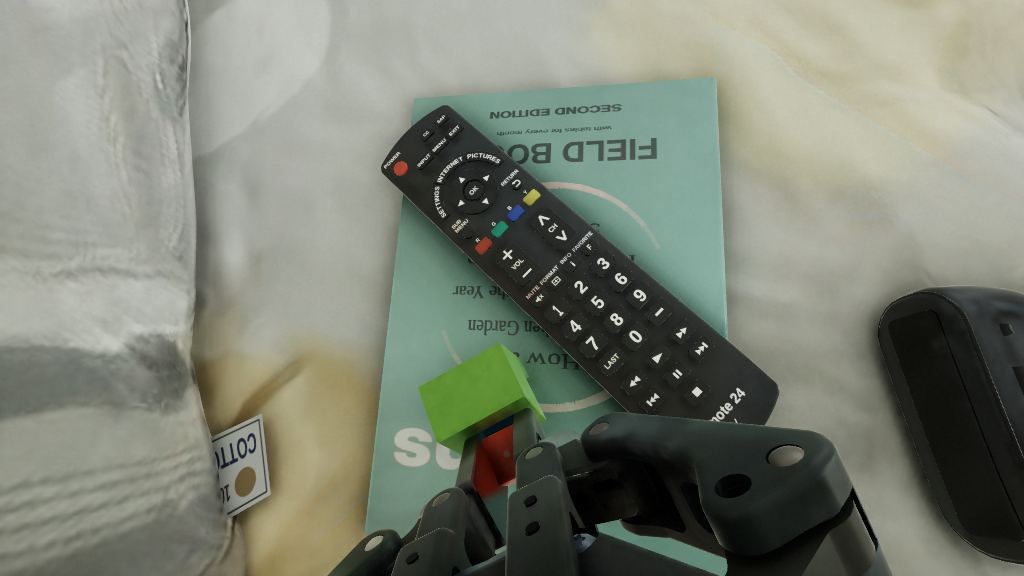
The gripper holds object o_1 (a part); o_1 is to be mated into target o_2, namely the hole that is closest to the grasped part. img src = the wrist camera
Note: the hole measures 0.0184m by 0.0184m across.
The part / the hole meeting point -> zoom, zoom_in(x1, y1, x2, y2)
zoom_in(440, 380, 540, 480)
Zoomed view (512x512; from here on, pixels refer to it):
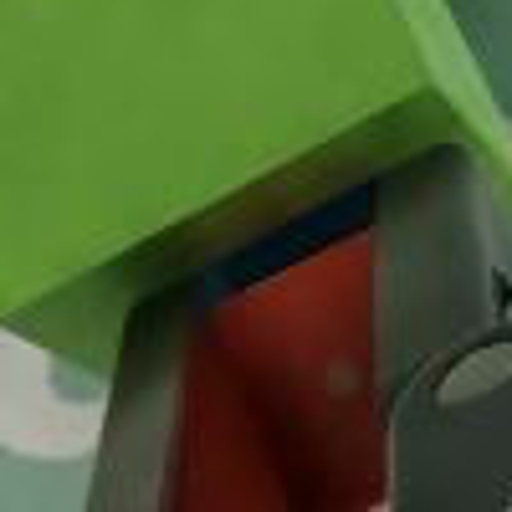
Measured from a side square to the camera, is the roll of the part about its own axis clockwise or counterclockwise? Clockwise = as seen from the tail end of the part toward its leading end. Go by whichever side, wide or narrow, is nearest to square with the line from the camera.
Counterclockwise
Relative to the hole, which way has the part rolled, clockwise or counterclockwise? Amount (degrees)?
0°
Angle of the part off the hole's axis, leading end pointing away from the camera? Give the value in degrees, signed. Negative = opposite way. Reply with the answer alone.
-8
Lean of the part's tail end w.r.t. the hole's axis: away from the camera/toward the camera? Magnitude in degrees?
Away, 8°
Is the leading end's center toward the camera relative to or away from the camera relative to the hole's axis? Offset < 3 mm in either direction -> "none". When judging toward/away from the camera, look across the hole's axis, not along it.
Toward
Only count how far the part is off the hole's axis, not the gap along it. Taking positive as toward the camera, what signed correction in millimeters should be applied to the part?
-7.7 mm
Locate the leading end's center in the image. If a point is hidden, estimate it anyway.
(321, 273)
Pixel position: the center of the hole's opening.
(311, 260)
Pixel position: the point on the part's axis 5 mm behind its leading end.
(350, 342)
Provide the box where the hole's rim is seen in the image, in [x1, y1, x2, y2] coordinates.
[157, 168, 452, 344]
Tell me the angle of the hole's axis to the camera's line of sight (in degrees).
71°
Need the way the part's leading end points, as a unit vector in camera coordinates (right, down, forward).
[-0.40, -0.81, 0.43]
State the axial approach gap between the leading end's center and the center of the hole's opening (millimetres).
3.8 mm
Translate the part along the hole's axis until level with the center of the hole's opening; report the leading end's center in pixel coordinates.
(301, 225)
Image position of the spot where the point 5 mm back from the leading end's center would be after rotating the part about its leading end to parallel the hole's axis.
(350, 339)
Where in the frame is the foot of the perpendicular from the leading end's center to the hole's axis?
(331, 307)
